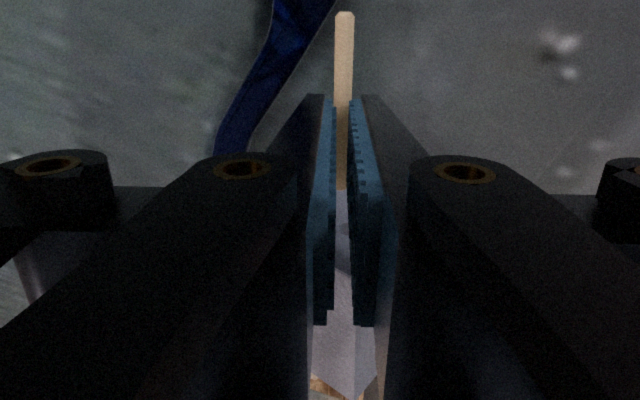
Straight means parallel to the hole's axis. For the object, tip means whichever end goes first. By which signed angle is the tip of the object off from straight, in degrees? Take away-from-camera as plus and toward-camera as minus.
-5°
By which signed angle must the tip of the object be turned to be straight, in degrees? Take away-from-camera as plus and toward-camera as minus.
+5°
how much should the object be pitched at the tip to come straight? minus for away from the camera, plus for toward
-5°
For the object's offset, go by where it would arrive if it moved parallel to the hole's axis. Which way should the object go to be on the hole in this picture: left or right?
right
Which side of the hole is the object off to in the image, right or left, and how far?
Left, 2.7 mm
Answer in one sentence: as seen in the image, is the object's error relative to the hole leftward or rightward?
Its error is leftward.
